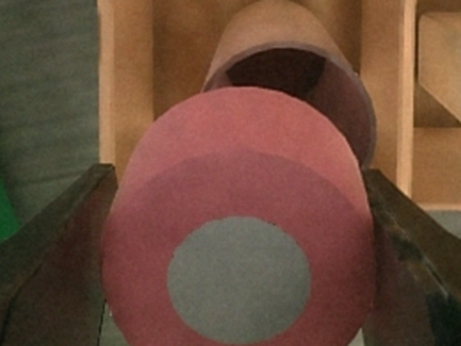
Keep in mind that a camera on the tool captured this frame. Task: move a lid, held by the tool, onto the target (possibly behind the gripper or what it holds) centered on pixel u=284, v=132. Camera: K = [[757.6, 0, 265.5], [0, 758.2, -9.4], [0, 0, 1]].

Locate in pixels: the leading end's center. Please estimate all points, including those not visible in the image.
[243, 200]

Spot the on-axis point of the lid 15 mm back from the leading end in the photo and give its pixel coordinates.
[240, 245]

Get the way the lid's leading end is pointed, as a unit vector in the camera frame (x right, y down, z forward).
[-0.01, -0.22, 0.98]

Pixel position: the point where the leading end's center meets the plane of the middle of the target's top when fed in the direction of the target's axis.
[245, 153]

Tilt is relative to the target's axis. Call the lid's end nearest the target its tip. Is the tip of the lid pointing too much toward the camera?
Yes

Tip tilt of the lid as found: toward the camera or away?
As found, the tip is tilted 9° toward the camera.

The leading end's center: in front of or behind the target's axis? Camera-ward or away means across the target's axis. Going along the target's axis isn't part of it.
Behind

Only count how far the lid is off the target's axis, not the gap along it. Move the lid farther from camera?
No

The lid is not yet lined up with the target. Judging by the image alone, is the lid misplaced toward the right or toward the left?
Toward the left

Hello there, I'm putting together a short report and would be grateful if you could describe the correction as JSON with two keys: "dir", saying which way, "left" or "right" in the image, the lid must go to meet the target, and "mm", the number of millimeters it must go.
{"dir": "right", "mm": 8.8}
